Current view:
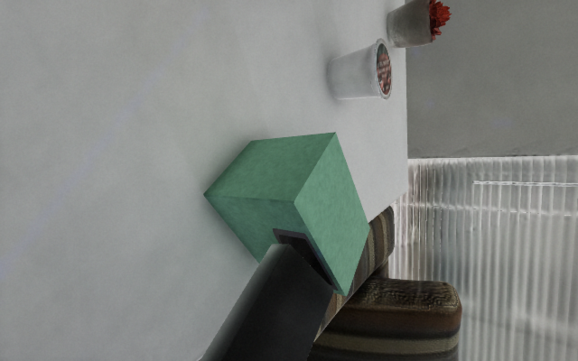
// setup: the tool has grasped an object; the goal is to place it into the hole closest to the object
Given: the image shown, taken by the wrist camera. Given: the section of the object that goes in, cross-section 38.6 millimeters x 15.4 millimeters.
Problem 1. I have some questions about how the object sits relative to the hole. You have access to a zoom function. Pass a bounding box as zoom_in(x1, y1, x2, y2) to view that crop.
zoom_in(160, 131, 390, 361)
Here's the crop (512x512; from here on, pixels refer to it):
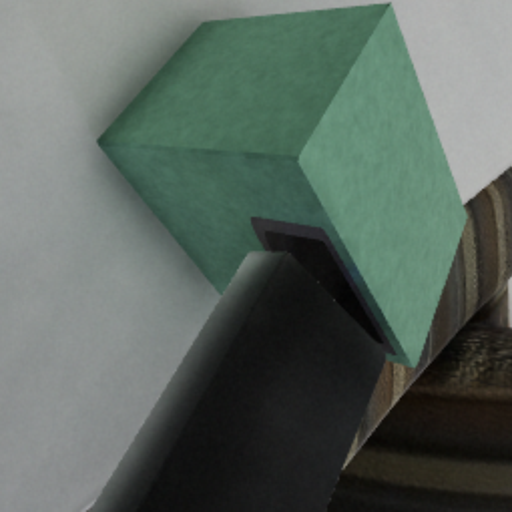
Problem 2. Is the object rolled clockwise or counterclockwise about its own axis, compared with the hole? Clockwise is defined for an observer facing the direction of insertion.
counterclockwise
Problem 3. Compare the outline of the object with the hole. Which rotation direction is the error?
Counterclockwise
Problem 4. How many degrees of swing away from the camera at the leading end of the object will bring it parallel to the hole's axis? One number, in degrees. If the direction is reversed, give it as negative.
2
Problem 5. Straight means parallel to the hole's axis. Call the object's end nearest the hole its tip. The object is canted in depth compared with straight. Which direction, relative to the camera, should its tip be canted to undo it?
Away from the camera
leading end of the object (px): (317, 301)
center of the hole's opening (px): (323, 289)
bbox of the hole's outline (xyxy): [256, 228, 384, 344]
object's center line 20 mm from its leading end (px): (275, 385)
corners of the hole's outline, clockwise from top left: (256, 228), (323, 240), (384, 344), (323, 327)
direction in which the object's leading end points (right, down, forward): [0.47, -0.69, 0.55]
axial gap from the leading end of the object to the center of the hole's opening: 3.2 mm
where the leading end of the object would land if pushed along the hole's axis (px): (323, 289)
